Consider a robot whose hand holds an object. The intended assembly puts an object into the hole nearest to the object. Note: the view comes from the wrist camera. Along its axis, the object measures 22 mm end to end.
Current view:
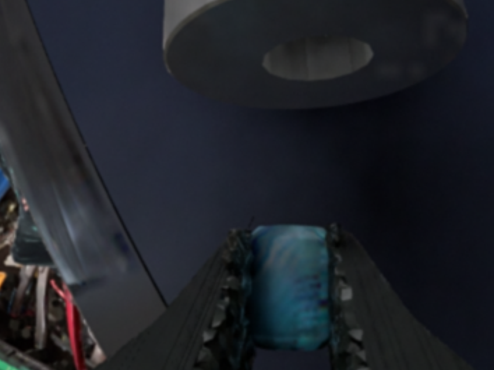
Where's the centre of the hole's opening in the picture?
(318, 59)
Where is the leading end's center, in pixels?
(291, 228)
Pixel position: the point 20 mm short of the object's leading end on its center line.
(289, 336)
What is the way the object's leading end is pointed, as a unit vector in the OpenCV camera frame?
[0.01, -0.93, 0.37]
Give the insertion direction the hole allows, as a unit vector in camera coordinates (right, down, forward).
[-0.08, -0.93, 0.37]
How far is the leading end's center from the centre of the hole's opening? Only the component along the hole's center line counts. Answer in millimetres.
30.0 mm
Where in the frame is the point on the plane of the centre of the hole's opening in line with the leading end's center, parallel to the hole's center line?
(279, 77)
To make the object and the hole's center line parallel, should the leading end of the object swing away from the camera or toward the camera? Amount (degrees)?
0 degrees
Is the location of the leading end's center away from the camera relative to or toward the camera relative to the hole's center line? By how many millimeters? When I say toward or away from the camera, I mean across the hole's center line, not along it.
away, 7.2 mm
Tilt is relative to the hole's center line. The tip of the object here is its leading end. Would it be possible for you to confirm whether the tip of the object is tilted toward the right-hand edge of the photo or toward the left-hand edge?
It is tilted toward the right-hand edge.
